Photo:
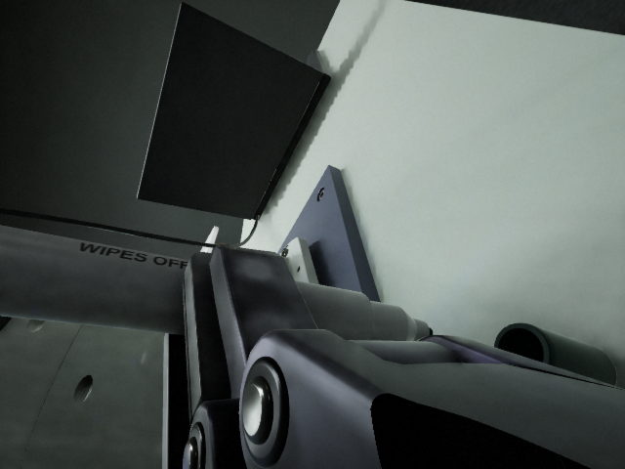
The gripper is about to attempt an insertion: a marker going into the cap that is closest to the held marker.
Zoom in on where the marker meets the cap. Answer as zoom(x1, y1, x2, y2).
zoom(350, 229, 590, 469)
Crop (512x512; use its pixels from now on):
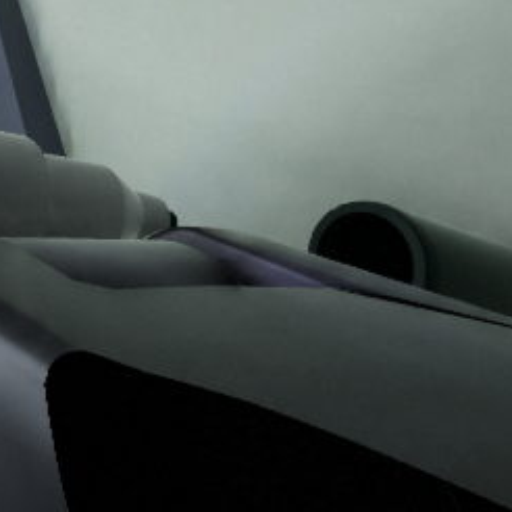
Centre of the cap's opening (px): [362, 262]
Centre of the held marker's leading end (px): [173, 222]
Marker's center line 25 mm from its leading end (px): [42, 202]
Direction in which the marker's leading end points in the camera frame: [0.89, 0.23, 0.40]
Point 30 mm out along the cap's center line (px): [200, 216]
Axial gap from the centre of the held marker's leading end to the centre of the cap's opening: 16.6 mm
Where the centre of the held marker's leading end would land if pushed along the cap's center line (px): [250, 243]
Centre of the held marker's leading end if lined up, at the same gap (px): [276, 238]
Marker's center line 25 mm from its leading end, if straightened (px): [40, 185]
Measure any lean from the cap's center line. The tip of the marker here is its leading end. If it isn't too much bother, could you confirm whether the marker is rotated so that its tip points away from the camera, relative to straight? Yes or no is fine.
Yes
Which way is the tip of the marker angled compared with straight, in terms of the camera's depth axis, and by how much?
Away from the camera, 3°
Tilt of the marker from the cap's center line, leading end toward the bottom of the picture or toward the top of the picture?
Up
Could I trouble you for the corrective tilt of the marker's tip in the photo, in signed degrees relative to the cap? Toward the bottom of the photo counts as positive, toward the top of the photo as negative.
+5°
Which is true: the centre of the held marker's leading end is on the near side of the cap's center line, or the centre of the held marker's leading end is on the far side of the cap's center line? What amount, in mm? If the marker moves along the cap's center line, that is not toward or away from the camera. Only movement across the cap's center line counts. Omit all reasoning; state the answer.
Far side, 18.8 mm
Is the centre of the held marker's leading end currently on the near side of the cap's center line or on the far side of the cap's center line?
Far side
